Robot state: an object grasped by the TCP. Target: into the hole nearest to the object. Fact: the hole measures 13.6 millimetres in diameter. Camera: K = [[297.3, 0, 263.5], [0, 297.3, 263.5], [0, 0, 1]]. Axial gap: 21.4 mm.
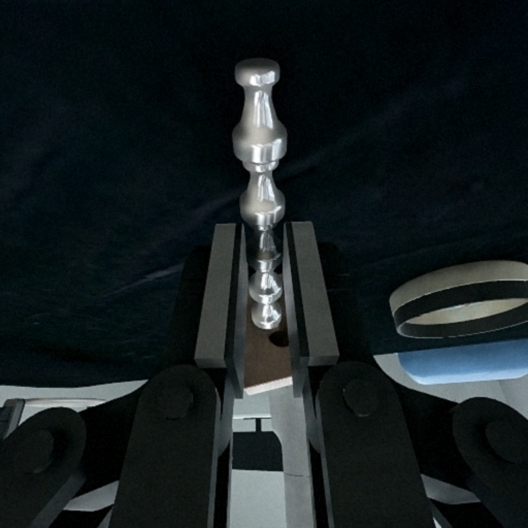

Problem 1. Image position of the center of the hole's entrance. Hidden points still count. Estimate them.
[282, 331]

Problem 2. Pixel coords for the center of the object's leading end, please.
[266, 316]

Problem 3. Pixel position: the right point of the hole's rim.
[297, 332]

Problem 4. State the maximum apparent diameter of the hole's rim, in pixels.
31

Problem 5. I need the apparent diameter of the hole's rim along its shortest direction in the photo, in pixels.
30

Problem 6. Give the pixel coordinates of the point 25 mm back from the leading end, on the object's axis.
[265, 273]

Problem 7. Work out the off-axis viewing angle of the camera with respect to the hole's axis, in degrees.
15

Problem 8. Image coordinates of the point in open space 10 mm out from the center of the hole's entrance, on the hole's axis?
[283, 324]

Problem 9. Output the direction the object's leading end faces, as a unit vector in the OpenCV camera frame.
[0.03, 0.67, 0.75]

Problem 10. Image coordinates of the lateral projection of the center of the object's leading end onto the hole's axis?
[284, 316]

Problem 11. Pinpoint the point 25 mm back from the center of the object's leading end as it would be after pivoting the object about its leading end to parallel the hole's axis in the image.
[266, 290]

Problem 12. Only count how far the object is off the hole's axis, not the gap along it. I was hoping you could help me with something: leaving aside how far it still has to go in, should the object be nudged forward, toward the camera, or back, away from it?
back

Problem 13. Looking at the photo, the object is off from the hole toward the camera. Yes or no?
Yes

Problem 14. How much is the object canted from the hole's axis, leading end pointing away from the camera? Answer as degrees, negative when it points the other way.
-14

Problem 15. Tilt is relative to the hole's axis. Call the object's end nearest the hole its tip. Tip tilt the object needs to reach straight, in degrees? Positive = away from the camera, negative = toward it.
+14°

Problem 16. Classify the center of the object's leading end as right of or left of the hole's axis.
left

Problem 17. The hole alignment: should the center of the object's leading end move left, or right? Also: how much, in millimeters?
6.6 mm right

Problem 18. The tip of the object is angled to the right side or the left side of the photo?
It is angled to the right side.

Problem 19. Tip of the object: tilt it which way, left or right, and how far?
2° to the left
